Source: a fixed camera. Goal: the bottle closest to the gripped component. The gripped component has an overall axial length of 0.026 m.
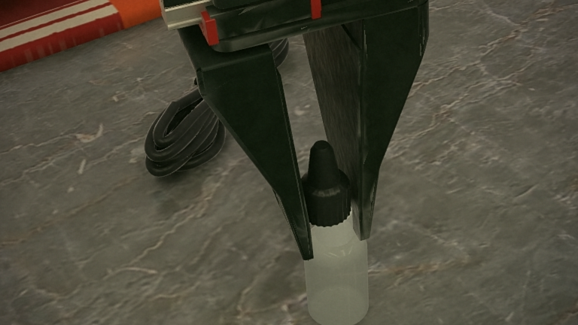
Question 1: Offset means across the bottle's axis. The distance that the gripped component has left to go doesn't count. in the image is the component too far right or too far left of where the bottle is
too far left
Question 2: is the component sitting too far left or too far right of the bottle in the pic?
too far left
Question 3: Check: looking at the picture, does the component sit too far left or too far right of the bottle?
Too far left
